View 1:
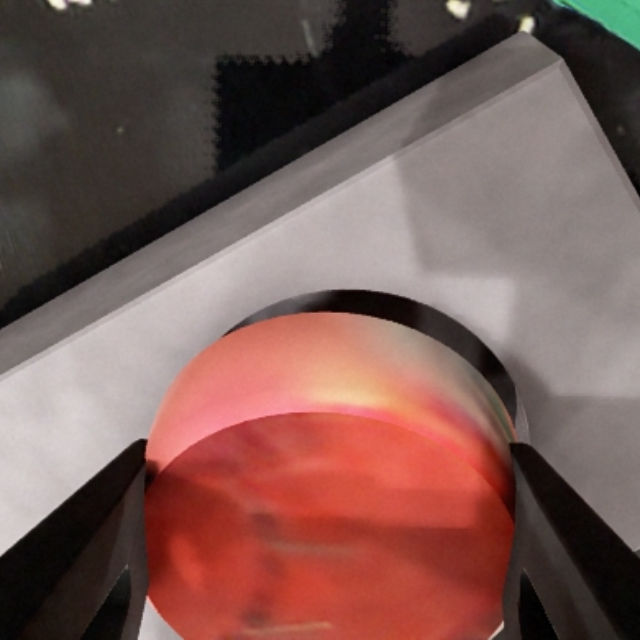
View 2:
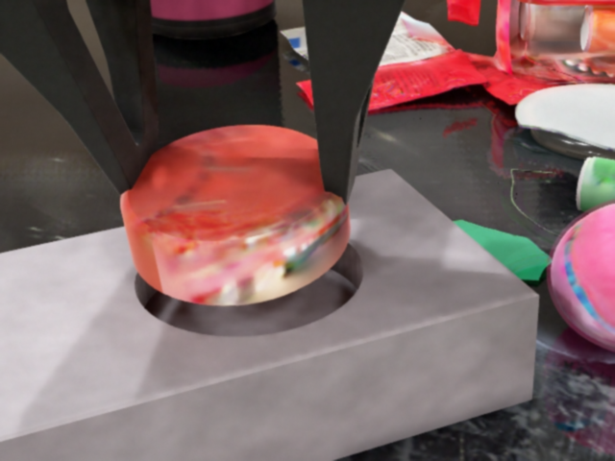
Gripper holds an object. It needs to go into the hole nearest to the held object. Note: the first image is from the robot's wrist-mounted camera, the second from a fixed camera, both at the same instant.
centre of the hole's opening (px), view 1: (350, 451)
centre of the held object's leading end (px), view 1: (334, 455)
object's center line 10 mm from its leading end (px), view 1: (329, 512)
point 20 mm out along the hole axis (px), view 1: (347, 550)
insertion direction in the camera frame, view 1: [0.03, -0.24, 0.97]
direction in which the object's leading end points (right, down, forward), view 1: [0.05, -0.37, 0.93]
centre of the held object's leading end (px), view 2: (241, 241)
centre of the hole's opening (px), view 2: (249, 272)
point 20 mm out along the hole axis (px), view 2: (243, 197)
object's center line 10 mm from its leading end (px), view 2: (236, 206)
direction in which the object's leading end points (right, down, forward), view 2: [0.09, 0.81, 0.58]
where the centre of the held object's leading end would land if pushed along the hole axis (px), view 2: (243, 263)
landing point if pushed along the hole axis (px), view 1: (336, 428)
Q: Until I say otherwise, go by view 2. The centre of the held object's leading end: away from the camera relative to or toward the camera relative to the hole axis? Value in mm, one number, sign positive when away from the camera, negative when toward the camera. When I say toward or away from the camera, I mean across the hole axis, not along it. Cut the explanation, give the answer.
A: 4
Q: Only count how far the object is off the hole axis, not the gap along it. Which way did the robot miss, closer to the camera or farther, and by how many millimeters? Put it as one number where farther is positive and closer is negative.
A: +4 mm
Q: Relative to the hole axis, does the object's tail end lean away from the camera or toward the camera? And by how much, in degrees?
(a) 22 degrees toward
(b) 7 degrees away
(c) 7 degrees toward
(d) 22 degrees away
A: c
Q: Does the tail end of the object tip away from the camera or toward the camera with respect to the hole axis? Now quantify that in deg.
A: toward, 7 degrees
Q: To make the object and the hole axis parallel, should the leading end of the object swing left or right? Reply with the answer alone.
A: left
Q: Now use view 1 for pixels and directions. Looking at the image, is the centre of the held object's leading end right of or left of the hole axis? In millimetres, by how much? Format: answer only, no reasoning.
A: left, 2 mm
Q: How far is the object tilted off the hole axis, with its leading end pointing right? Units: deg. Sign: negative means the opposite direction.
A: 1
